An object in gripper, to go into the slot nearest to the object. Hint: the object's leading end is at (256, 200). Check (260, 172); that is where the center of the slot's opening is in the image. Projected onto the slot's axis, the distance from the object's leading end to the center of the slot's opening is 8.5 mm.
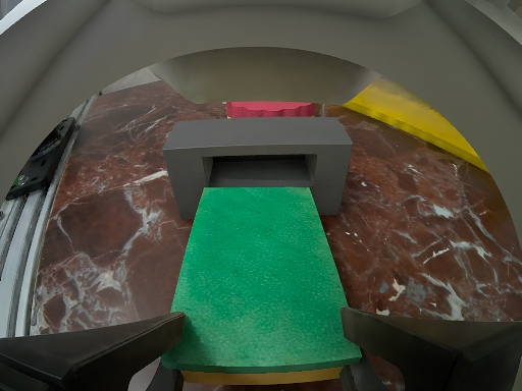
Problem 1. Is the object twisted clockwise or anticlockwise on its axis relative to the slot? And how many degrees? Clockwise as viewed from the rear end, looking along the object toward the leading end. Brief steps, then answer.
Across its leading end, its midline runs from (205, 201) to (307, 200)
Matched to the slot, that would run from (205, 202) to (307, 199)
So it's rolled about 1° clockwise
=> 1 degree clockwise
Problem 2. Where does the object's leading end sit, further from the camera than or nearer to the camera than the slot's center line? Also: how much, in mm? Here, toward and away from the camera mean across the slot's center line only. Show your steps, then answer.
Leading end at (256, 200), slot at (260, 172)
Gap along the axis ≈ 8.5 mm
Pushed straight in, it lands at (256, 192)
Its miss has a component of 20.5 px further from the camera
Scale that way ≈ 1.19 px/mm
Offset = 20.5 / 1.19 = 17.2 mm
=> 17.2 mm further
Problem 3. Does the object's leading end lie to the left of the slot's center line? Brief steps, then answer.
Leading end at (256, 200), slot at (260, 172)
Gap along the axis ≈ 8.5 mm
Pushed straight in, it lands at (256, 192)
Its miss has a component of 4.4 px to the left
Scale that way ≈ 1.5 px/mm
Offset = 4.4 / 1.5 = 2.9 mm
=> yes
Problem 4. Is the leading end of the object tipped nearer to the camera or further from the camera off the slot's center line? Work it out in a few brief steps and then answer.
Leading end at (256, 200)
50 mm back along its center line: (258, 253)
If it were straight, that would be at (258, 262)
The difference has a component of 8.3 px nearer to the camera
At about 1.14 px/mm, that's 8.3 / 1.14 = 7.3 mm
Its rear end leans asin(7.3 / 50) = 8° that way, so its leading end points further from the camera
=> further
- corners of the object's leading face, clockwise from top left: (204, 187), (309, 186), (305, 213), (207, 214)
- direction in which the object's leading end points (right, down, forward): [-0.03, -0.52, 0.85]
